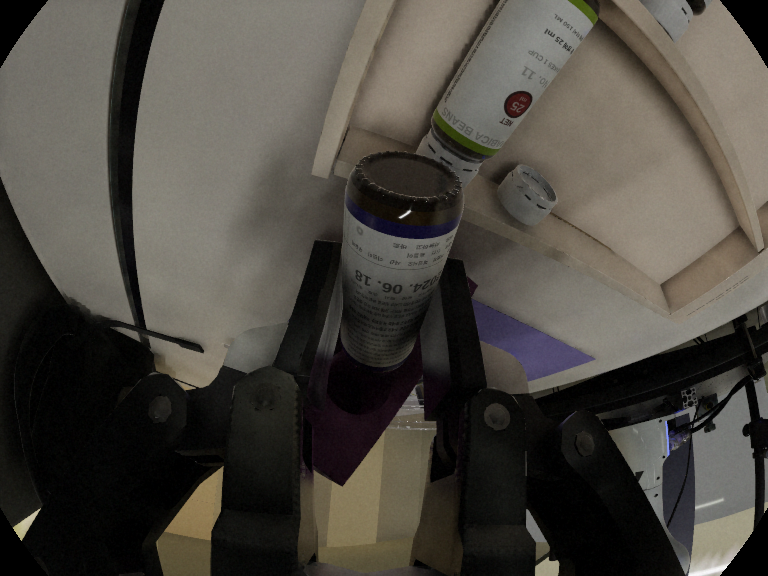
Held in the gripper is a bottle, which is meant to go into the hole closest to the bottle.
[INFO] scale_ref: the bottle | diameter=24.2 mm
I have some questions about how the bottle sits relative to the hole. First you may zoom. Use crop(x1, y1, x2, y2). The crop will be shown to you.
crop(280, 130, 620, 470)
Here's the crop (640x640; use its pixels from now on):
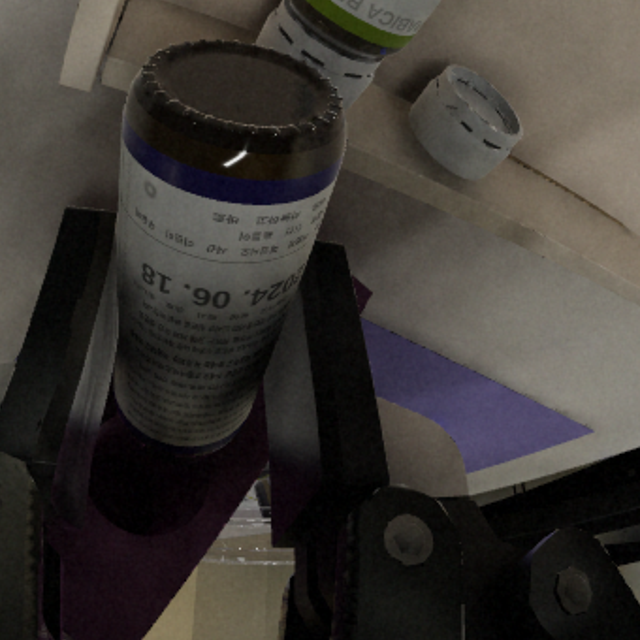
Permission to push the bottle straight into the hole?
No. Tilt the bottle's back end 13° to the right and 11° toward the bottom of the picture, pivoting on its leading end. Move the bottle 4 mm to the left and 9 mm toward the bottom of the picture. Then push it straight in.
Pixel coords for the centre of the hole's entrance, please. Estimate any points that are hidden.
(148, 471)
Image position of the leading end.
(177, 421)
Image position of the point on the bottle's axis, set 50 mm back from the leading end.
(215, 223)
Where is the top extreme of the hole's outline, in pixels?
(150, 410)
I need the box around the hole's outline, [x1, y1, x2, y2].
[83, 409, 209, 535]
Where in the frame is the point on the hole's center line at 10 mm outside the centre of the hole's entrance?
(163, 459)
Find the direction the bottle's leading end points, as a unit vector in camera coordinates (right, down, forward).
[-0.12, 0.66, 0.75]
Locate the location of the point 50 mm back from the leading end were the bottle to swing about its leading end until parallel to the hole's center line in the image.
(309, 295)
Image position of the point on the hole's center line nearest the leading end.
(154, 466)
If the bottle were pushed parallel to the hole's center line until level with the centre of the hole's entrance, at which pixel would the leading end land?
(170, 428)
